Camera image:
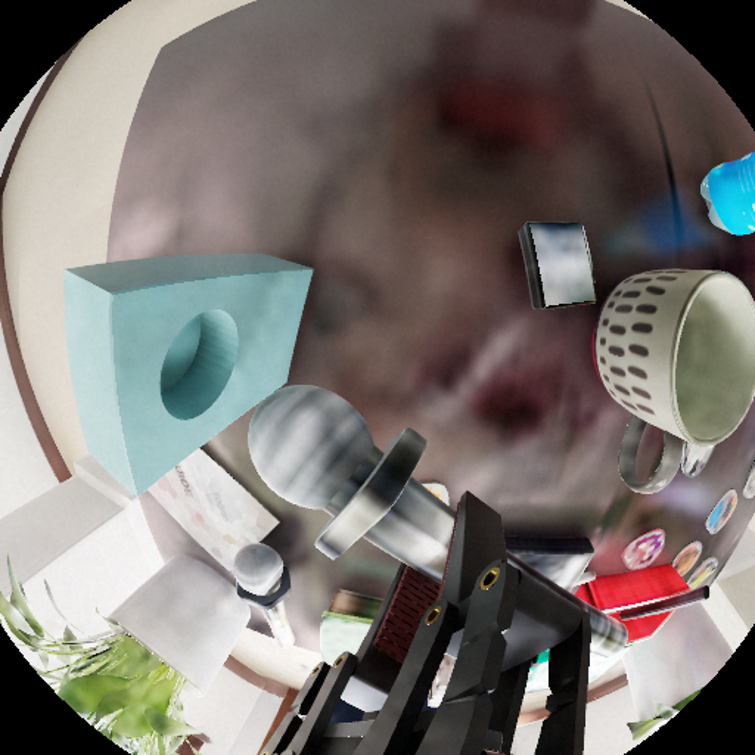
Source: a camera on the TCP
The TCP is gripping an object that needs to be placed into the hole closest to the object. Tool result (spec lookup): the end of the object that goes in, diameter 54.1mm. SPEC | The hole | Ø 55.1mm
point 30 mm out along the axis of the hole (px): (252, 391)
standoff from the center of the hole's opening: 30 mm

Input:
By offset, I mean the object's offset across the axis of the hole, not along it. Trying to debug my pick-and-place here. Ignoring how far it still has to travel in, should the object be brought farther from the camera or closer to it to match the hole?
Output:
Closer

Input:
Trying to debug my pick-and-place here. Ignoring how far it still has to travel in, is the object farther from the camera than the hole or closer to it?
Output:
Farther
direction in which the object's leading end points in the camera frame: [-0.79, -0.61, 0.11]
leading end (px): (263, 405)
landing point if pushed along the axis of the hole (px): (217, 381)
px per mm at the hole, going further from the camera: 1.2

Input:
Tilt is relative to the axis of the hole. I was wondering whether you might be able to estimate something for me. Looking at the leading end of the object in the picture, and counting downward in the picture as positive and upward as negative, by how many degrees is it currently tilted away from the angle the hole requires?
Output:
-15.3°

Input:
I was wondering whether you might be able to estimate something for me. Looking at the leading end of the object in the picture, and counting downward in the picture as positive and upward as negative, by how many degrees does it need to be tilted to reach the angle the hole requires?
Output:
+15.3°
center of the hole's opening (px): (203, 366)
